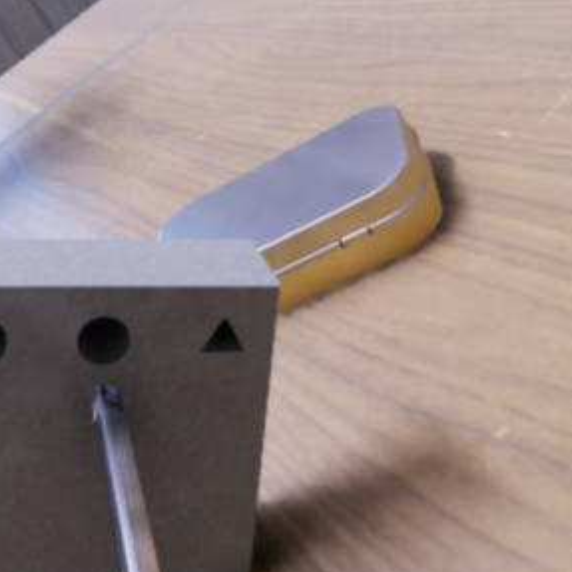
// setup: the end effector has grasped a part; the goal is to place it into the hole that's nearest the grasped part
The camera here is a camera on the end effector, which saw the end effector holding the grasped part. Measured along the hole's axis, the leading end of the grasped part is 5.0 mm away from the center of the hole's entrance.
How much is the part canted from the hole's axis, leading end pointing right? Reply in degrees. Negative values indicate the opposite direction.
0
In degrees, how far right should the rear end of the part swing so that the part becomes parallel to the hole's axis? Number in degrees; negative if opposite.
0
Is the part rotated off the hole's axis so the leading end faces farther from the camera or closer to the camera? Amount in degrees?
1° farther
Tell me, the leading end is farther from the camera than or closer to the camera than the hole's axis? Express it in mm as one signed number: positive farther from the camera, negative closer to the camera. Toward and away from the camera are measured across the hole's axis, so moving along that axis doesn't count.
7.7
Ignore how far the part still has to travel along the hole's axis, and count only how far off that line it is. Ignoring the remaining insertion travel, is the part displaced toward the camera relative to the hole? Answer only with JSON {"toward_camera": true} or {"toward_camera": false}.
{"toward_camera": false}
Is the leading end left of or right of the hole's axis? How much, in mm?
1.9 mm left
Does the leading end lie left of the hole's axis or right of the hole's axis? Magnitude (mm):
1.9 mm left
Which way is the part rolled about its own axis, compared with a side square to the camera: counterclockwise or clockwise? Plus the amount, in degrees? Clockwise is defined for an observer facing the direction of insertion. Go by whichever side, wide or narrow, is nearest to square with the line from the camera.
23° clockwise
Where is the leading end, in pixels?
[103, 387]
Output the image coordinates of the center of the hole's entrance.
[103, 341]
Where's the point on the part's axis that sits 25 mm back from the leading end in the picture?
[115, 452]
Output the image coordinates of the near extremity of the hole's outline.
[98, 317]
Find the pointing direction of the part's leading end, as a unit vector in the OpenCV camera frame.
[-0.12, -0.33, 0.94]
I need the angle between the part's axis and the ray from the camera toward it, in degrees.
29
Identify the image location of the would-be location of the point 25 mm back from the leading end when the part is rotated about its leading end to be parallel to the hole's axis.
[117, 453]
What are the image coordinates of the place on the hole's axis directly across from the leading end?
[105, 352]
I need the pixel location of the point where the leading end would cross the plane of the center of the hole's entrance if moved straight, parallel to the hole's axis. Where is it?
[101, 375]
